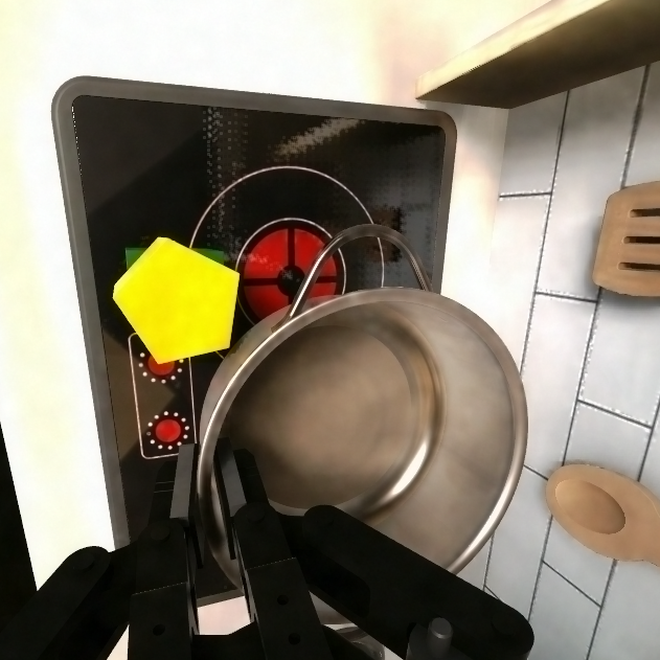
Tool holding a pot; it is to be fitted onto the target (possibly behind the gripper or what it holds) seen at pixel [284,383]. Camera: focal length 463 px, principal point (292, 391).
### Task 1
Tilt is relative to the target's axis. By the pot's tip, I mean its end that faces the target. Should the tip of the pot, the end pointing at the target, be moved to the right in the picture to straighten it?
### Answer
No
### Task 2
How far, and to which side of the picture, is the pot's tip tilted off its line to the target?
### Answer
2° to the right
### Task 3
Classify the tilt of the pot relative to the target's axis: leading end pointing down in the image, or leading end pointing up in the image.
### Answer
down
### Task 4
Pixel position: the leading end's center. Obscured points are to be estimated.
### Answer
(325, 421)
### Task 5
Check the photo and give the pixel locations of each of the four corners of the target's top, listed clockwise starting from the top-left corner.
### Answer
(69, 93), (447, 126), (407, 548), (139, 613)
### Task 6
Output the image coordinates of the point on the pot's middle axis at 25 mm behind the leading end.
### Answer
(347, 442)
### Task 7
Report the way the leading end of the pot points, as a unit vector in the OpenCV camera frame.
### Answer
[-0.29, -0.26, 0.92]
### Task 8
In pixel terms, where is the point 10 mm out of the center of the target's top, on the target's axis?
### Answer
(290, 388)
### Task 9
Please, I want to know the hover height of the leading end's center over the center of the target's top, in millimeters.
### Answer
58.5
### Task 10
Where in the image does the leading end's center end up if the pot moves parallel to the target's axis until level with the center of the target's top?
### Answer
(283, 383)
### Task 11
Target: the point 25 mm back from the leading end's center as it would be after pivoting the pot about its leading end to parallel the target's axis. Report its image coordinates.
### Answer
(350, 444)
